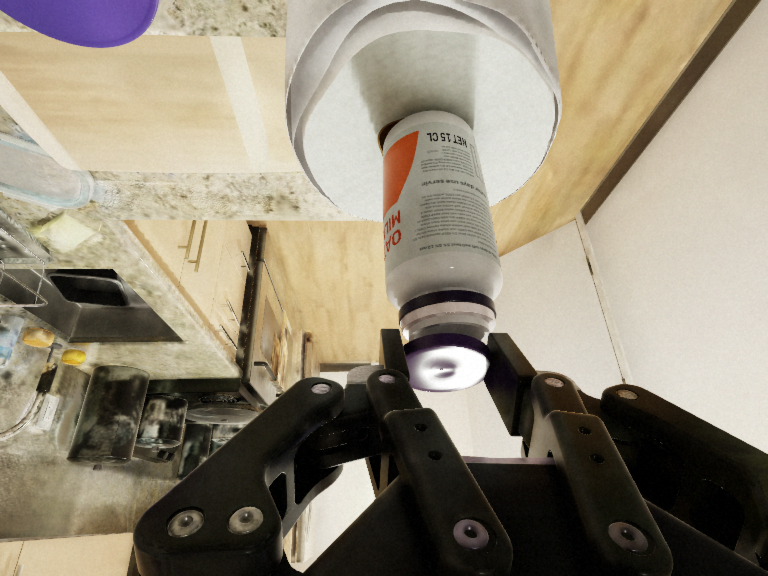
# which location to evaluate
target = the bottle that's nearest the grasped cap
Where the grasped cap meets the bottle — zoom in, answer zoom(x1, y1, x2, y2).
zoom(380, 280, 550, 450)
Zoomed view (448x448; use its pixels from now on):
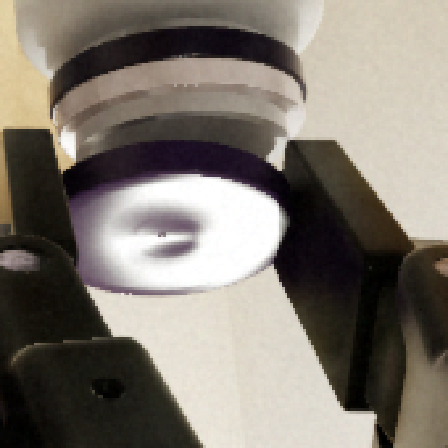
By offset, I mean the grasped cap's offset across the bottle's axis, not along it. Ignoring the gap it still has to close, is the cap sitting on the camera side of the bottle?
No
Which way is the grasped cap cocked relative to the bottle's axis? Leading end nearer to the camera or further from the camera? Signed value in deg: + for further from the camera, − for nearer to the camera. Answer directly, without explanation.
12.1
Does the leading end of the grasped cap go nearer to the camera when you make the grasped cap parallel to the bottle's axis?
yes
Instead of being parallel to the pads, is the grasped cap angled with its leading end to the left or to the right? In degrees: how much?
0.0°
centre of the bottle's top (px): (181, 153)
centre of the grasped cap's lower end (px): (164, 210)
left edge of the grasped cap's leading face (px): (38, 220)
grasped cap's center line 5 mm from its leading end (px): (166, 240)
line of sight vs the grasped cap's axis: 59.8°
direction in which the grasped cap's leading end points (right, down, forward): [0.00, -0.77, 0.64]
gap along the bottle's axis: 8 mm
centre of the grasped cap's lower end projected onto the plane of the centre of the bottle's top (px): (159, 160)
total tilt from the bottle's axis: 12.1°
